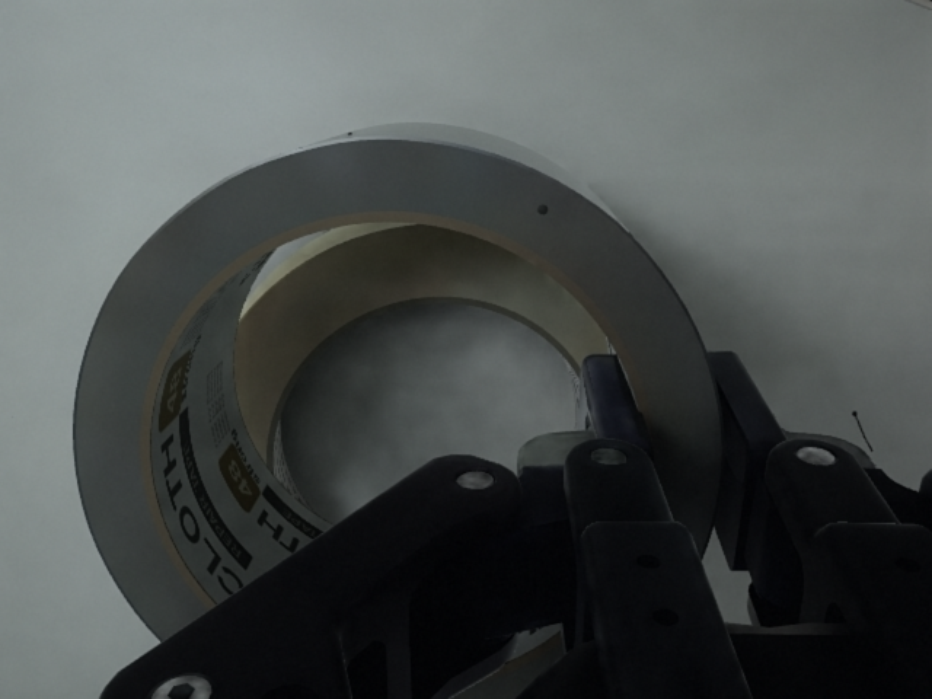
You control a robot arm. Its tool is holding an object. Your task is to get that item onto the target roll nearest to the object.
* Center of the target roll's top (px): (438, 461)
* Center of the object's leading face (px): (420, 376)
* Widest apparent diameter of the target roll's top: 479 px
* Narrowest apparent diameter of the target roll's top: 439 px
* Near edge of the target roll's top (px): (386, 227)
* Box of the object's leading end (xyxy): [174, 122, 668, 597]
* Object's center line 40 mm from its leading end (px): (401, 448)
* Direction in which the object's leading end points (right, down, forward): [0.03, -0.27, 0.96]
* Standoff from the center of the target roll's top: 26 mm
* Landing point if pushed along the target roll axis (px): (412, 341)
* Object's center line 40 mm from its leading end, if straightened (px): (437, 452)
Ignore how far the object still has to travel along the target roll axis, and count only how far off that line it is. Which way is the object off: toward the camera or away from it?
Toward the camera, 31 mm.
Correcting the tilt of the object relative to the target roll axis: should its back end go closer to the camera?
No
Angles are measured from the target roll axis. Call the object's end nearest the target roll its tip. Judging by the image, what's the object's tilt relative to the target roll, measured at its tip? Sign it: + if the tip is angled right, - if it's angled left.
8°
